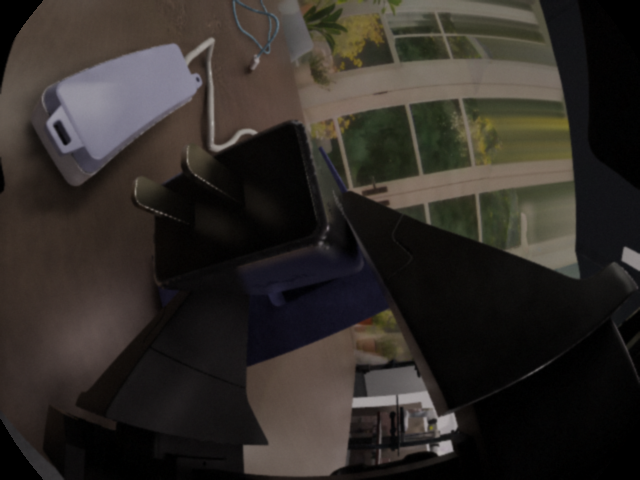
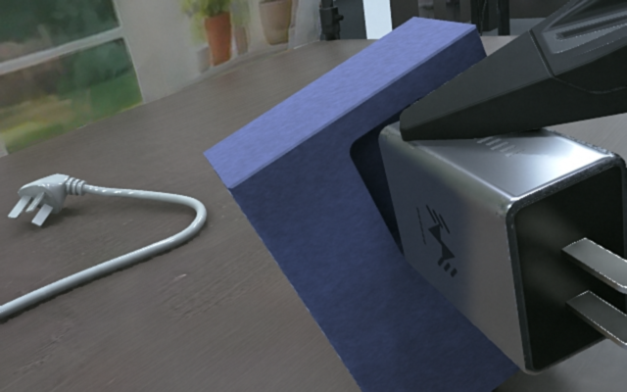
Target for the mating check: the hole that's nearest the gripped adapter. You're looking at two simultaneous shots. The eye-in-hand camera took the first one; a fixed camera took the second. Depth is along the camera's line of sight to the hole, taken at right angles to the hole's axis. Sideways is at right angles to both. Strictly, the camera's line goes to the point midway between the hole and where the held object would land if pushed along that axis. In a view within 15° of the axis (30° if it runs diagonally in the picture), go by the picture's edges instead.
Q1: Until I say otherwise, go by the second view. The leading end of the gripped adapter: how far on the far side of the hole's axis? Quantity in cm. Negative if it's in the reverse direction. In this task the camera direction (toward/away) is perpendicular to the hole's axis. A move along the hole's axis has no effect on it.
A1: -0.34
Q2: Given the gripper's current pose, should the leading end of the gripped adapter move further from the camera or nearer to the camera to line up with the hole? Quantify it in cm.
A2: 0.34 cm further
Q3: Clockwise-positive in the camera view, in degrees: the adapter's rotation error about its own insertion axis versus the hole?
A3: 12°
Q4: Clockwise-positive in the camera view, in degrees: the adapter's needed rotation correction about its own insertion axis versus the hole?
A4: -12°
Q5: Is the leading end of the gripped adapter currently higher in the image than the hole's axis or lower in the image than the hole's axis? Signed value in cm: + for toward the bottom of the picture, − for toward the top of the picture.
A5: -0.21
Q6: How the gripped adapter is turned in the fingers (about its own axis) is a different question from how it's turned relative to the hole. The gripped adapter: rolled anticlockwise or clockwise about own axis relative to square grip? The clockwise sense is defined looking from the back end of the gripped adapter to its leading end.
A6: Clockwise
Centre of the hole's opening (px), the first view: (303, 258)
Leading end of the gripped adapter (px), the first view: (302, 250)
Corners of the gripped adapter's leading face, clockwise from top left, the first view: (250, 232), (347, 201), (366, 270), (260, 296)
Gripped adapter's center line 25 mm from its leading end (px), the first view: (273, 235)
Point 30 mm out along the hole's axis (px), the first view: (274, 246)
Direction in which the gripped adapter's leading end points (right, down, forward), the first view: [0.27, 0.21, 0.94]
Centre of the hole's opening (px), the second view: (416, 180)
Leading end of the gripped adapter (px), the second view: (435, 183)
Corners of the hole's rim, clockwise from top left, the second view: (345, 147), (429, 91), (479, 210), (405, 262)
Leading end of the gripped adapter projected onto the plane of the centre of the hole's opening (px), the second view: (412, 169)
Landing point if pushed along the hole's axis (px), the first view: (312, 254)
